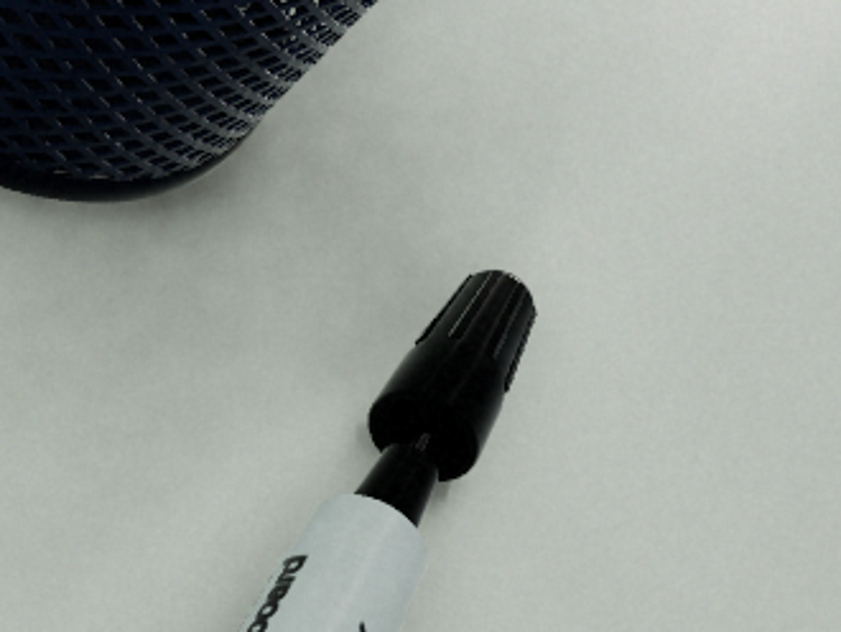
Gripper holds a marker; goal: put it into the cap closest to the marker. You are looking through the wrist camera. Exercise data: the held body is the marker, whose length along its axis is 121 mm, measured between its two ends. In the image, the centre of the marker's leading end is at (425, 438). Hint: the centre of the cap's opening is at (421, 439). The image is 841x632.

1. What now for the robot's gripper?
It's lined up and straight, so push it straight in.

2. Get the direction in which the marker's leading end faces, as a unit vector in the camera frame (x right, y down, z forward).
[0.40, -0.65, 0.65]

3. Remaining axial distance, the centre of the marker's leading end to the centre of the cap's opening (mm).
0.9 mm

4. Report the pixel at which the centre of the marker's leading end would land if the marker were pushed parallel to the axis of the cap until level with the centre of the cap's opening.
(427, 433)
